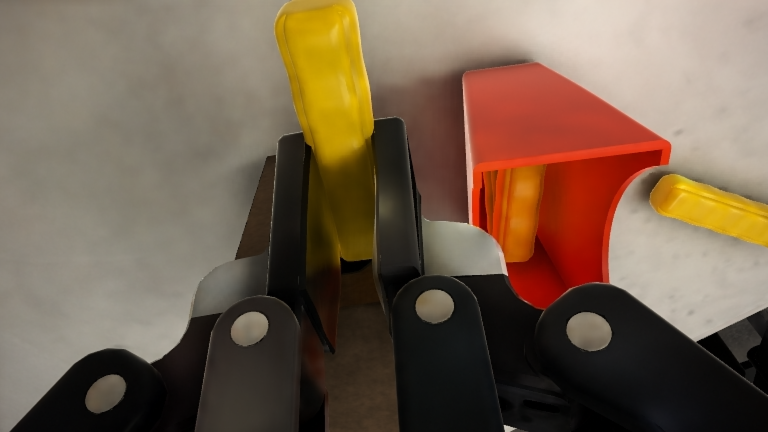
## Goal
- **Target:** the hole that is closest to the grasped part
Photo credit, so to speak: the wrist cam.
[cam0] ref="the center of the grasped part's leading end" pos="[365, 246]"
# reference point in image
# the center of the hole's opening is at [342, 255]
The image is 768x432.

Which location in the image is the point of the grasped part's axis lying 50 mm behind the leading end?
[314, 21]

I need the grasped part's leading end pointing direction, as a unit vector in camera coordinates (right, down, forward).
[0.14, 0.76, 0.63]

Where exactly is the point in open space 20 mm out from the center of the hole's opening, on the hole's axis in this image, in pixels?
[323, 182]

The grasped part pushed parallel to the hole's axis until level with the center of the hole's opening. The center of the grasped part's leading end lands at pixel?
[369, 263]

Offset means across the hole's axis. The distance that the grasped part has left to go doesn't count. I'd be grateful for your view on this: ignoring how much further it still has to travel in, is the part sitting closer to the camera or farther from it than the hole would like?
closer

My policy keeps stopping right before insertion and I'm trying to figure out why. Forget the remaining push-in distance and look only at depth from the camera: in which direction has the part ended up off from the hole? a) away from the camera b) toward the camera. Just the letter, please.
b

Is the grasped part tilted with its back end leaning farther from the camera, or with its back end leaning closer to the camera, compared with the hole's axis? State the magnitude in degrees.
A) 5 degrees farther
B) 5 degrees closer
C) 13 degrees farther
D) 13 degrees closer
B
